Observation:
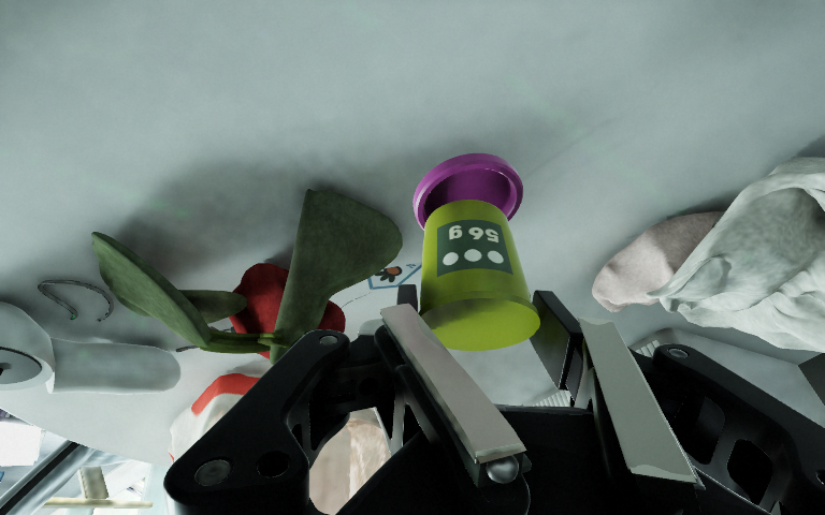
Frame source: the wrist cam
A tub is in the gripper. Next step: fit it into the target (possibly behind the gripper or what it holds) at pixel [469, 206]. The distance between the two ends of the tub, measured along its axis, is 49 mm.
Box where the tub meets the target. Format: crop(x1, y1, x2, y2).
crop(310, 130, 570, 390)
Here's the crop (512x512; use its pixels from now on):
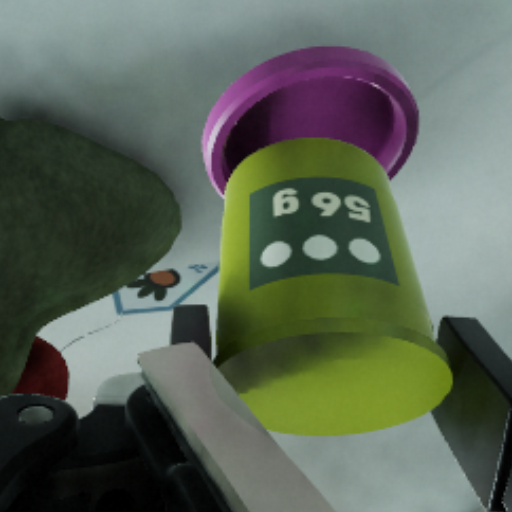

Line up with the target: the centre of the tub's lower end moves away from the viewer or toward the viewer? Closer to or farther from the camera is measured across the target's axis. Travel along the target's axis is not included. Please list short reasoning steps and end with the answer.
Leading end at (306, 190), target at (313, 151)
Gap along the axis ≈ 8.5 mm
Pushed straight in, it lands at (298, 164)
Its miss has a component of 7.5 px away from the viewer
Scale that way ≈ 2.94 px/mm
Offset = 7.5 / 2.94 = 2.6 mm
Final answer: toward

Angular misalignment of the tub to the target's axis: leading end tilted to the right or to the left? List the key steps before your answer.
Leading end at (306, 190)
30 mm back along its center line: (313, 304)
If it were straight, that would be at (337, 296)
The difference has a component of 25.8 px to the left
At about 4.9 px/mm, that's 25.8 / 4.9 = 5.3 mm
Its back end leans asin(5.3 / 30) = 10° that way, so its leading end points to the right
Final answer: right

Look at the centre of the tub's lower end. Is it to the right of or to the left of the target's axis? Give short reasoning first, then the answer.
Leading end at (306, 190), target at (313, 151)
Gap along the axis ≈ 8.5 mm
Pushed straight in, it lands at (298, 164)
Its miss has a component of 18.6 px to the left
Scale that way ≈ 4.36 px/mm
Offset = 18.6 / 4.36 = 4.3 mm
Final answer: left

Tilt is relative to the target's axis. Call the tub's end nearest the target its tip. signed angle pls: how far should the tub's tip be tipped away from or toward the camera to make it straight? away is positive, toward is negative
+2°

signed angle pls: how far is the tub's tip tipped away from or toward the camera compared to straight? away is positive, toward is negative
-2°
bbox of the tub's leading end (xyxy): [225, 134, 388, 237]
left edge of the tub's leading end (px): (227, 203)
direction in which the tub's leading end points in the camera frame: [0.02, -0.83, 0.56]
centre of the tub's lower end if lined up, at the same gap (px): (322, 177)
